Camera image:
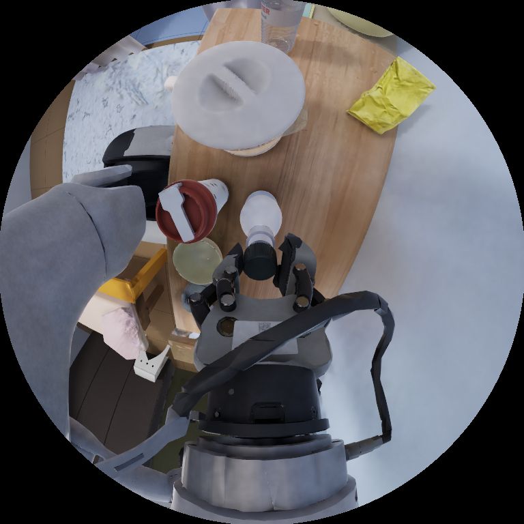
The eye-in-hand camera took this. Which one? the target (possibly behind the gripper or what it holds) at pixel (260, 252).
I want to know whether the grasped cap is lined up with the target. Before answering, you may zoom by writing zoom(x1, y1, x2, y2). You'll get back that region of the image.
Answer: zoom(200, 190, 300, 290)
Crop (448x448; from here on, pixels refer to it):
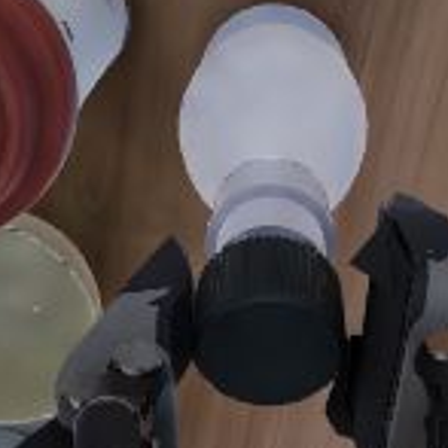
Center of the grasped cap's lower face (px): (269, 294)
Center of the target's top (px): (270, 278)
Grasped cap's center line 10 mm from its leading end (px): (268, 325)
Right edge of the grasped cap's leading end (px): (341, 295)
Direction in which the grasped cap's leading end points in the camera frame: [0.00, -0.66, 0.75]
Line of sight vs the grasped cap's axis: 39.1°
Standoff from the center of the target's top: 8.0 mm
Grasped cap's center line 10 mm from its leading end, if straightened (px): (268, 317)
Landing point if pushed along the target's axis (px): (269, 277)
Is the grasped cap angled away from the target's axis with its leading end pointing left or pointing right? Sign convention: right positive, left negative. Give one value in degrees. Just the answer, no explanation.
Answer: -0.3
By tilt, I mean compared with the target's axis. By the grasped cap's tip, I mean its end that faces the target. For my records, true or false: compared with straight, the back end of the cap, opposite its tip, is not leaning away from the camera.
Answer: False
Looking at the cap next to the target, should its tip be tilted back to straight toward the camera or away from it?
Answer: Its tip should be tilted back away from the camera.
